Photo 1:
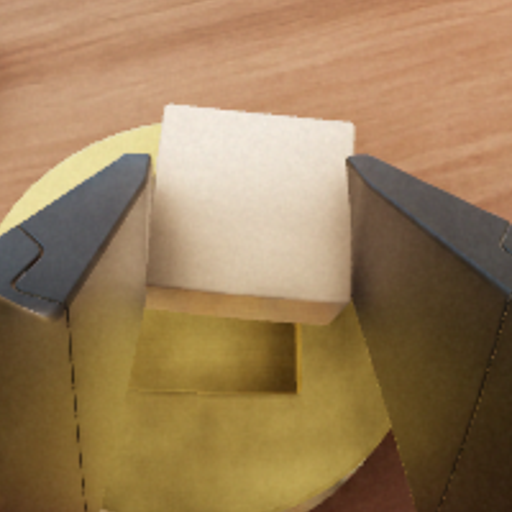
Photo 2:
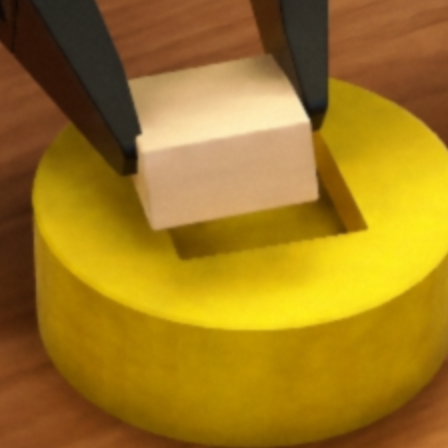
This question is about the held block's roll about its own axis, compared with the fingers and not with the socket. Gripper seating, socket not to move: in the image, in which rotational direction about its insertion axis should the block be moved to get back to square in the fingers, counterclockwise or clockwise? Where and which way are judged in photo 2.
Counterclockwise
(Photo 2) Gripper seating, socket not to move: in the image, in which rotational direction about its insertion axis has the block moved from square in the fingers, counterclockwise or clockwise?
Clockwise
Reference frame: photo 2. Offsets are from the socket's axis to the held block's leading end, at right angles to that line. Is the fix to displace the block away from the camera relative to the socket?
Yes
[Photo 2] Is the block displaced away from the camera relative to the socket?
No
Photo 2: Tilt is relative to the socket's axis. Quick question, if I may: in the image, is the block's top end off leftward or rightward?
It is off 7° leftward.
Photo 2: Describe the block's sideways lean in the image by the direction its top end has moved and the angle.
Left, 7°
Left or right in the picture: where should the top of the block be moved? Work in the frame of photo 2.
Right
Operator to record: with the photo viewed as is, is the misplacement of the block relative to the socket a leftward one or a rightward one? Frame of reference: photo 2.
Leftward
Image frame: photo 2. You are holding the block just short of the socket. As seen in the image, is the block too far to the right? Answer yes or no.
No
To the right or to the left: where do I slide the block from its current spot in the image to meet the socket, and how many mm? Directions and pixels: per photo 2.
To the right, 5.1 mm
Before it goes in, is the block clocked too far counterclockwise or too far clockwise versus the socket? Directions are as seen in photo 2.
clockwise
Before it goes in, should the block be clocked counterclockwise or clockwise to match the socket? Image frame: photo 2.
counterclockwise
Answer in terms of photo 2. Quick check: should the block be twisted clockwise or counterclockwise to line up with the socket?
counterclockwise
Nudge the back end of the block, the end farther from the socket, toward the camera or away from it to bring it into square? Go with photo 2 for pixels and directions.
Toward the camera
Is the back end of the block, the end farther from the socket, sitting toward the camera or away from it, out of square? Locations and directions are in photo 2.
Away from it
